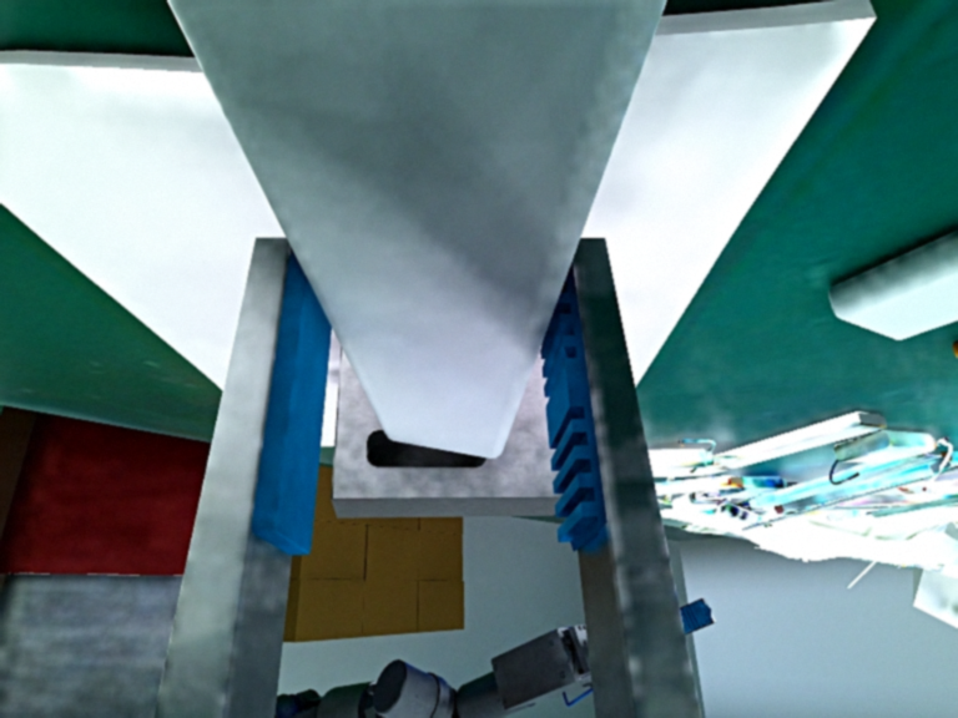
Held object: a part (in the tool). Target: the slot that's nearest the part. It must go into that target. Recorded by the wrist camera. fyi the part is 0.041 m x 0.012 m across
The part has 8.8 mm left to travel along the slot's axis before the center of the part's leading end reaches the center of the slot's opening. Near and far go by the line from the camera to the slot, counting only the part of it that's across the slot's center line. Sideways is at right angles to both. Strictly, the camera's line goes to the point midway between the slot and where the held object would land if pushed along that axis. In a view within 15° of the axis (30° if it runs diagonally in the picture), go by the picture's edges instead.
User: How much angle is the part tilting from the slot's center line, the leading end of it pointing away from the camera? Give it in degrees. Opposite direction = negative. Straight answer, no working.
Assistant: 5
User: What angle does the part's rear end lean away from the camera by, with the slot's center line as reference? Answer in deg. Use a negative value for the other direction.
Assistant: -5
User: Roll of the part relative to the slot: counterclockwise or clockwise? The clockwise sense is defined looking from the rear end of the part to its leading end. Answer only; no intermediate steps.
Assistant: clockwise
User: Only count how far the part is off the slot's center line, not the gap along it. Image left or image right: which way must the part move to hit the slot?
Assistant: Image left
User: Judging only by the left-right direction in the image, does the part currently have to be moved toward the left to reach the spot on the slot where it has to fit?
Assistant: Yes
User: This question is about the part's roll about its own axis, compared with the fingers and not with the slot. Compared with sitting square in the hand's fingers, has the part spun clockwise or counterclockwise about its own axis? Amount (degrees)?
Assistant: 12° clockwise
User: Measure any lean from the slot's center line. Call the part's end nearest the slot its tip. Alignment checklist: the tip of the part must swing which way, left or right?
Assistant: left
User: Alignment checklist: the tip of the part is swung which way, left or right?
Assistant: right
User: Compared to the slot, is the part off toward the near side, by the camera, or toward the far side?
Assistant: Toward the far side, 5 mm.
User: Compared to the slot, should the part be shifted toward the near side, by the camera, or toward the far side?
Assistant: Toward the near side, 5 mm.
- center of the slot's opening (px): (427, 448)
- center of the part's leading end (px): (445, 432)
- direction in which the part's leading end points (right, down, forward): [-0.04, 0.35, 0.93]
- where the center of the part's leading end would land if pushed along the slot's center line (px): (442, 439)
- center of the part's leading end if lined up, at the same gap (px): (430, 442)
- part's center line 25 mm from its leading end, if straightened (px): (455, 410)
